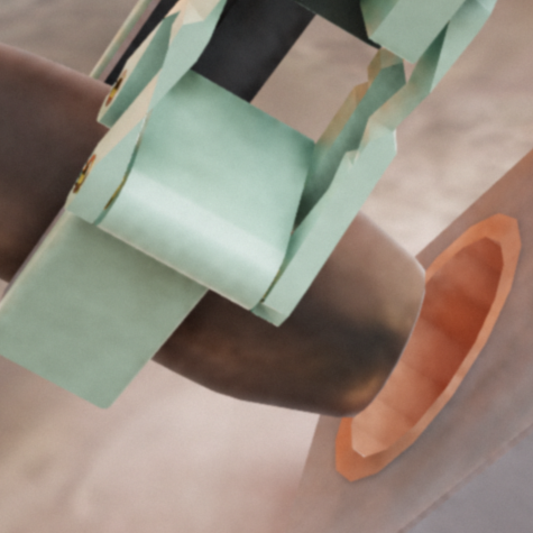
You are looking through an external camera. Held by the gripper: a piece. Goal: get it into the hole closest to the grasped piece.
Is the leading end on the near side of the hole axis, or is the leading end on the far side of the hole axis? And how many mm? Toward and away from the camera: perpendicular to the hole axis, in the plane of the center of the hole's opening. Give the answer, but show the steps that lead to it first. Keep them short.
Leading end at (391, 344), hole at (425, 345)
Gap along the axis ≈ 6.1 mm
Pushed straight in, it lands at (421, 364)
Its miss has a component of 6.5 px to the near side
Scale that way ≈ 1.86 px/mm
Offset = 6.5 / 1.86 = 3.5 mm
Answer: Near side, 3.5 mm
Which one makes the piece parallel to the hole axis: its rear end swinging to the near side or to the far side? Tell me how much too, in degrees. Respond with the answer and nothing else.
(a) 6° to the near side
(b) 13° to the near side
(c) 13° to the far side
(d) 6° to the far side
a
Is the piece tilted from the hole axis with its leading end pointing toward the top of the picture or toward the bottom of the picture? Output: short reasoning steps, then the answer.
Leading end at (391, 344)
50 mm back along its center line: (113, 210)
If it were straight, that would be at (134, 180)
The difference has a component of 36.7 px toward the bottom of the picture
At about 6.33 px/mm, that's 36.7 / 6.33 = 5.8 mm
Its rear end leans asin(5.8 / 50) = 7° that way, so its leading end points toward the top of the picture
Answer: Up
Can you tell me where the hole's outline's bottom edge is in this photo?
(356, 454)
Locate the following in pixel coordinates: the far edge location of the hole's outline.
(393, 326)
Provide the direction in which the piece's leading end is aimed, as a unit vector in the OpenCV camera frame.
[0.88, 0.43, 0.20]
